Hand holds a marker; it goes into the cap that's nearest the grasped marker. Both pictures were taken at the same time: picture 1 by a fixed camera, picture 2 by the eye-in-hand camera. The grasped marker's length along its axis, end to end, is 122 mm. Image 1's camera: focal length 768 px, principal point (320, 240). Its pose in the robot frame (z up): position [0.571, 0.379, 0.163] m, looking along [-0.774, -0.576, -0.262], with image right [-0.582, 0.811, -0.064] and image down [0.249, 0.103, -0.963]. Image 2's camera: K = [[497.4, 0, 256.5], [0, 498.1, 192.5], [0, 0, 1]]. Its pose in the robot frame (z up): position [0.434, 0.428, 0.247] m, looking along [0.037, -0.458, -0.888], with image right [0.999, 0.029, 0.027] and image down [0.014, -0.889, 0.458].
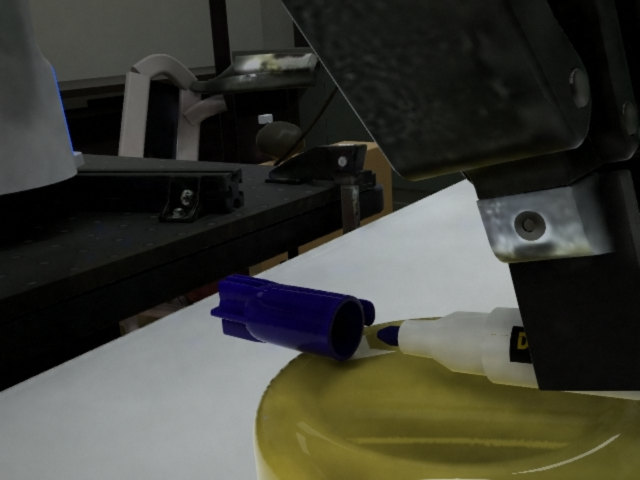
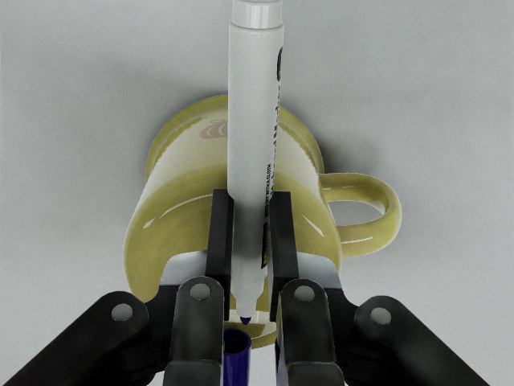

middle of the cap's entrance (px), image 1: (347, 328)
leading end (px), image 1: (377, 334)
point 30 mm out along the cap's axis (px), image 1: (463, 353)
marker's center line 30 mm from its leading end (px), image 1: (505, 345)
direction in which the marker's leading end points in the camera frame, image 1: [-0.79, 0.00, 0.61]
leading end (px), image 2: (245, 324)
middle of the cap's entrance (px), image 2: (232, 341)
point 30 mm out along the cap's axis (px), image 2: (232, 281)
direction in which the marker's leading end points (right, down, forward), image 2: [-0.04, 0.83, 0.55]
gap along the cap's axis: 11.6 mm
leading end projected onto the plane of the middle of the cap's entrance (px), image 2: (244, 346)
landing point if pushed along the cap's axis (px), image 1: (334, 325)
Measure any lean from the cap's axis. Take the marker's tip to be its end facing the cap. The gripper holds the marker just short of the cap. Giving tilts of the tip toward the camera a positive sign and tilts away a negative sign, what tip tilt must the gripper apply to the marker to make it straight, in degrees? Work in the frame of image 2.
+7°
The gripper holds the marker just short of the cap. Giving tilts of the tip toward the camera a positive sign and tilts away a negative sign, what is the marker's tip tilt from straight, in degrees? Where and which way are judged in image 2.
-7°
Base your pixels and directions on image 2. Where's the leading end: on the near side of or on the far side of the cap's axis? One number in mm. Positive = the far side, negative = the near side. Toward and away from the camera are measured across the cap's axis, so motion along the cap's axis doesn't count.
-2.7
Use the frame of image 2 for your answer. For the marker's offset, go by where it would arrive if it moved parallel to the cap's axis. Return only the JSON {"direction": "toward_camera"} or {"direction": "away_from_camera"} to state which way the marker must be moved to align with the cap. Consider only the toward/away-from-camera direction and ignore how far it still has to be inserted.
{"direction": "away_from_camera"}
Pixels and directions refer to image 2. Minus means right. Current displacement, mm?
-5.2 mm
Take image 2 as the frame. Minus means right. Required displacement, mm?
5.2 mm
